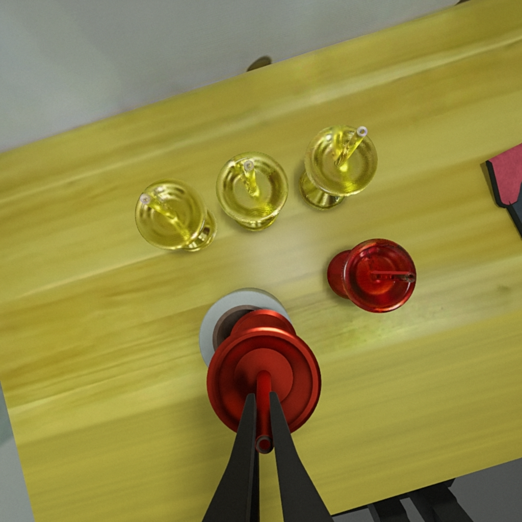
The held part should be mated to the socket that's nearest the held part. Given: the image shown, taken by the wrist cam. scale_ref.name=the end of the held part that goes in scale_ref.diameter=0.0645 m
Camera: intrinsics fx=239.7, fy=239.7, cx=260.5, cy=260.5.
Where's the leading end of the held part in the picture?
[263, 343]
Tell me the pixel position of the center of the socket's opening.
[246, 339]
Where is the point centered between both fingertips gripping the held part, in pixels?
[262, 398]
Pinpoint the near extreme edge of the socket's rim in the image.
[250, 309]
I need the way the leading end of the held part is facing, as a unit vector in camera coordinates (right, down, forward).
[0.01, 0.01, 1.00]
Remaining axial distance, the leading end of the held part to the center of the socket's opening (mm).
Can't tell exactly at this size: roughly 25 to 54 mm. A closer look would settle it.
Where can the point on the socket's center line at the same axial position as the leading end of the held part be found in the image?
[243, 349]
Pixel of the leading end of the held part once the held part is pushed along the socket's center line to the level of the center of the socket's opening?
[263, 333]
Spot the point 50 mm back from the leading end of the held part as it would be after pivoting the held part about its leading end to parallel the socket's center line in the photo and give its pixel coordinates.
[263, 364]
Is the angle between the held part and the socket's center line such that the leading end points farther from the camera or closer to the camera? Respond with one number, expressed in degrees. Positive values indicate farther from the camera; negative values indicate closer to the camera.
-1
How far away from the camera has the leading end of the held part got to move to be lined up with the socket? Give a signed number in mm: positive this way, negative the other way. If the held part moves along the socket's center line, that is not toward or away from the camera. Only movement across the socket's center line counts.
9.1
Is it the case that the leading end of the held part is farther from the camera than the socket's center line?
No
